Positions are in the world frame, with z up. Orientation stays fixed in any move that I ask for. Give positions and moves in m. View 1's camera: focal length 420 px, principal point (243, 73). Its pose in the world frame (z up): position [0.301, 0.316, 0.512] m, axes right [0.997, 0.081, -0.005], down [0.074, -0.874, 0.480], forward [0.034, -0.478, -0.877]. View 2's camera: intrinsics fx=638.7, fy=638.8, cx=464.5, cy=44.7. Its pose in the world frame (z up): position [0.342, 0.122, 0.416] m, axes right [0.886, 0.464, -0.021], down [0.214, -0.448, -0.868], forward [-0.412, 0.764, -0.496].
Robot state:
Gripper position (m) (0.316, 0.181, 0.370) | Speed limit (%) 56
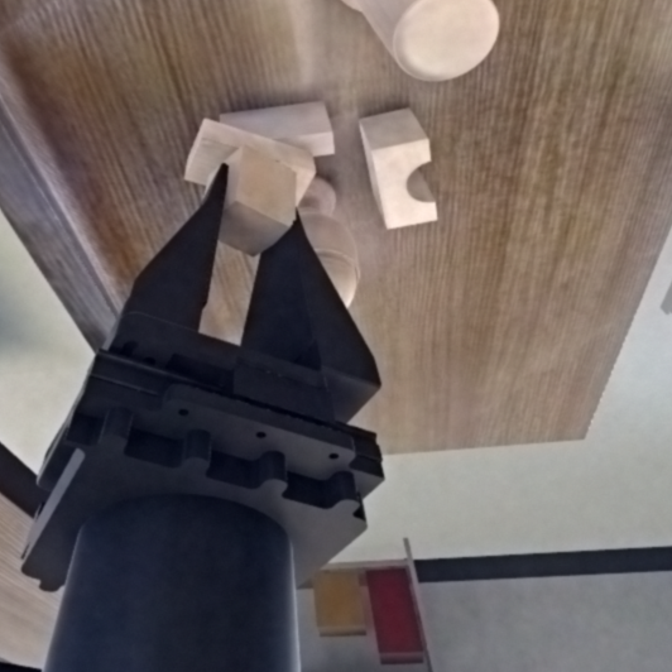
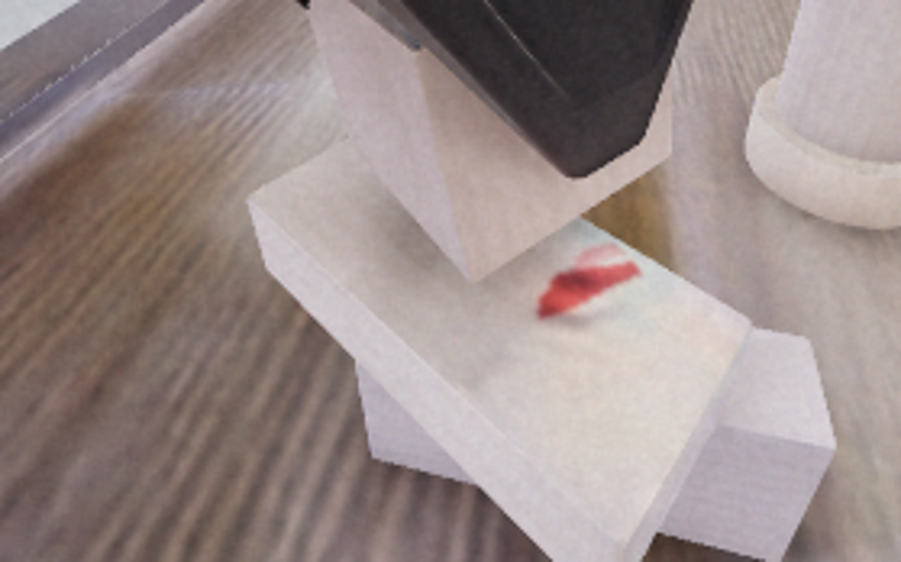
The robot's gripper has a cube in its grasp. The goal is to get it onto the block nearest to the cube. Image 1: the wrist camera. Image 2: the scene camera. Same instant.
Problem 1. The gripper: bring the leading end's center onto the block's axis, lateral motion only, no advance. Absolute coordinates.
(0.316, 0.172, 0.370)
